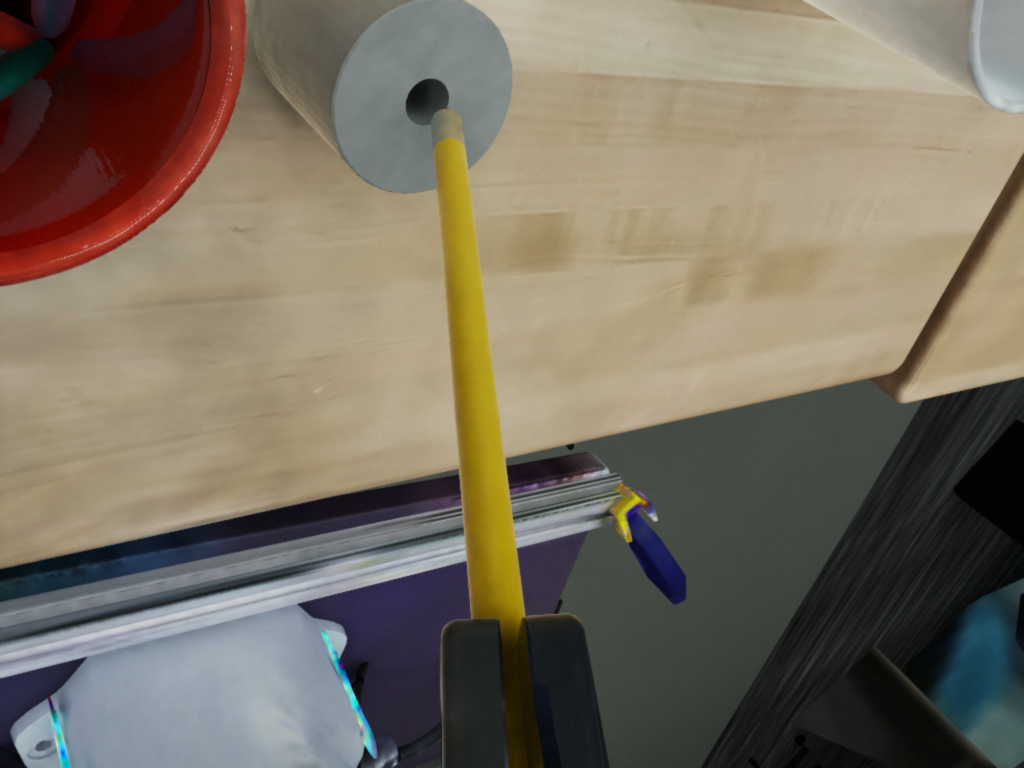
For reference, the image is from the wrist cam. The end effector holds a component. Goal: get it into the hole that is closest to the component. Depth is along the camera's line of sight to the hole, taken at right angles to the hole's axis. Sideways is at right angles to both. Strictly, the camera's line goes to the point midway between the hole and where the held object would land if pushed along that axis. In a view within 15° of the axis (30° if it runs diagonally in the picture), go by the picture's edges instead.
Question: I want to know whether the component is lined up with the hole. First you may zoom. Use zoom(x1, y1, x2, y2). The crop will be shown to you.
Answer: zoom(350, 0, 560, 210)
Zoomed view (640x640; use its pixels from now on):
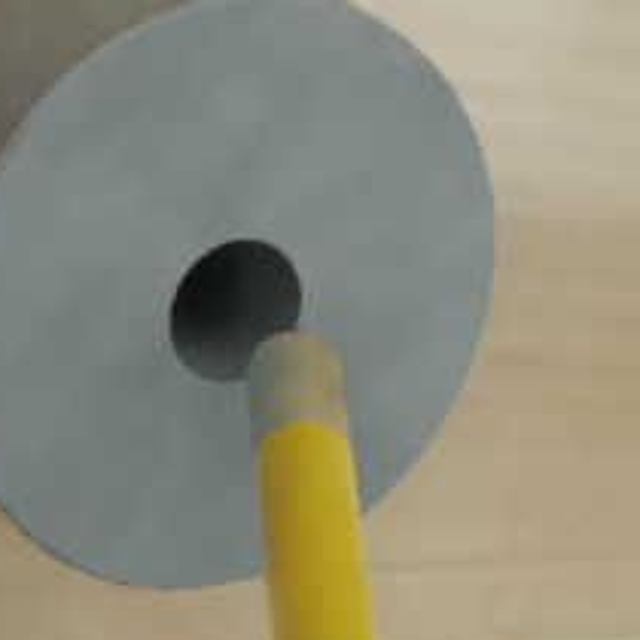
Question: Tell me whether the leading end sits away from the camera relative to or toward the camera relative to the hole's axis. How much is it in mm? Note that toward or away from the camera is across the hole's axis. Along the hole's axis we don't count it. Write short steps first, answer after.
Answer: Leading end at (292,361), hole at (236,312)
Gap along the axis ≈ 13.2 mm
Pushed straight in, it lands at (213,293)
Its miss has a component of 29.1 px toward the camera
Scale that way ≈ 10.61 px/mm
Offset = 29.1 / 10.61 = 2.7 mm
Answer: Toward, 2.7 mm
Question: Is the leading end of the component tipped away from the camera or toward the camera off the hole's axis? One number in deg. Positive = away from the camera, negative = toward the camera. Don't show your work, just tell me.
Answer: 16
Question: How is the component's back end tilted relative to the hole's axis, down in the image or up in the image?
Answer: Down
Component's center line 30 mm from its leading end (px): (315,580)
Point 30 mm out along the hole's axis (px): (425,473)
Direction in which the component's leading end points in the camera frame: [-0.10, -0.70, 0.70]
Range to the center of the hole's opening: 23.6 cm
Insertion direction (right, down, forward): [-0.52, -0.58, 0.63]
